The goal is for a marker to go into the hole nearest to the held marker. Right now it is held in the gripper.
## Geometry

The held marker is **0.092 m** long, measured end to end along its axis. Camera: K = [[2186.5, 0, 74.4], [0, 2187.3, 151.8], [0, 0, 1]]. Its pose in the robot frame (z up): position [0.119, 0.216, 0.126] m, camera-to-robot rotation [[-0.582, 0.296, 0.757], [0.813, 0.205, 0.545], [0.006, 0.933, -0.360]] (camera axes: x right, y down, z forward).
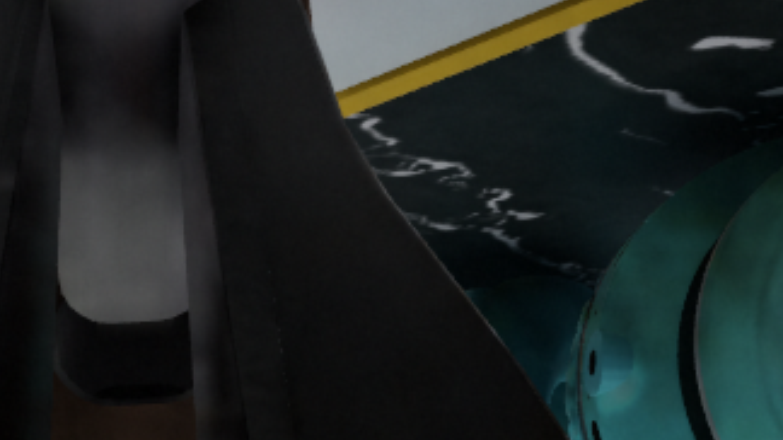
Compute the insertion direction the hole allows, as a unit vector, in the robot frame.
[0.79, 0.61, 0.00]
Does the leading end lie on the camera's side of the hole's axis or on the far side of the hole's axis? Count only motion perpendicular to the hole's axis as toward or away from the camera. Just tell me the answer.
Far side
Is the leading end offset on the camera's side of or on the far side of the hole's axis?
Far side
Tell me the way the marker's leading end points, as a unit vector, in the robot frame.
[0.77, 0.60, 0.20]
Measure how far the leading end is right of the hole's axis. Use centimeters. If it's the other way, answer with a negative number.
-0.02
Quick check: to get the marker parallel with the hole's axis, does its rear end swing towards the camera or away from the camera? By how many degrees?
12° towards
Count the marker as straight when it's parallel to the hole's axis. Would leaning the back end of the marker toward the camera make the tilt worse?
No
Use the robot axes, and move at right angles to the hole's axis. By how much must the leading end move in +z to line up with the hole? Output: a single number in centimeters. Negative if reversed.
0.53
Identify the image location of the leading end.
(132, 279)
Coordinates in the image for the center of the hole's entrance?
(137, 339)
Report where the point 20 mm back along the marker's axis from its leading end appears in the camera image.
(127, 161)
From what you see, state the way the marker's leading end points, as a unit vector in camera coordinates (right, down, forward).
[0.04, 0.54, 0.84]
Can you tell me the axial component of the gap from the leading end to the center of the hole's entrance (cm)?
0.12
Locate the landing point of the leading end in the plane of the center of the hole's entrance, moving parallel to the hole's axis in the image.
(132, 283)
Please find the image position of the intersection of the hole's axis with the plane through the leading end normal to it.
(137, 335)
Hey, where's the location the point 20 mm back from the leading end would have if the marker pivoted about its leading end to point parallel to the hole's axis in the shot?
(129, 205)
